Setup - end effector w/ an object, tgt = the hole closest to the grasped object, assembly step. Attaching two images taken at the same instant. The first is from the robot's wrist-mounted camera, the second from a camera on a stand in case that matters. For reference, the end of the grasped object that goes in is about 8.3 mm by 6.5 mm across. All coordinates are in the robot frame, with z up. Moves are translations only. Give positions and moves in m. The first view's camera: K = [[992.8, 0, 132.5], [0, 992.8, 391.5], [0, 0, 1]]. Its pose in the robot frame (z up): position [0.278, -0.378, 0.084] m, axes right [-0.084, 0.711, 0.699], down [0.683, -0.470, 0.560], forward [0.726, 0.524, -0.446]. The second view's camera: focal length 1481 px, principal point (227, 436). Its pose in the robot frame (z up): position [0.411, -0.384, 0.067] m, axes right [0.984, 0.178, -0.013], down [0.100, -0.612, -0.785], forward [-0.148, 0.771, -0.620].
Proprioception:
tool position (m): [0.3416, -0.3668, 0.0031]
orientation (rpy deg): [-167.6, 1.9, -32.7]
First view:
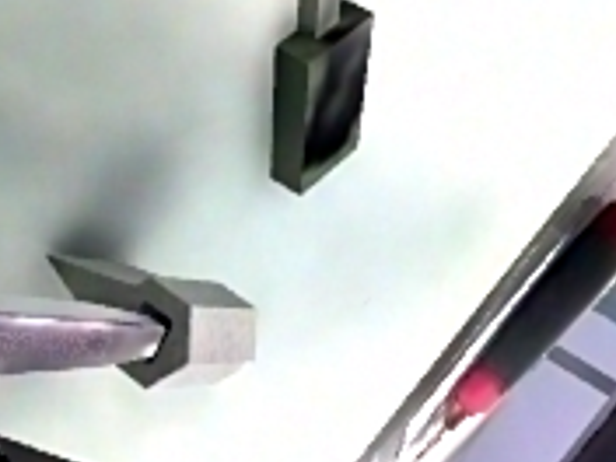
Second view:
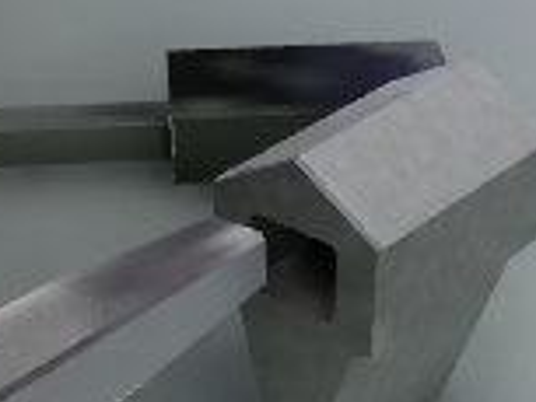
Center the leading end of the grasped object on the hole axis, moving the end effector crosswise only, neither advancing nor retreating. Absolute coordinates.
[0.3429, -0.3676, -0.0002]
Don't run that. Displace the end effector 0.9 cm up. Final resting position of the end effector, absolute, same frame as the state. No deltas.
[0.3416, -0.3668, 0.0121]
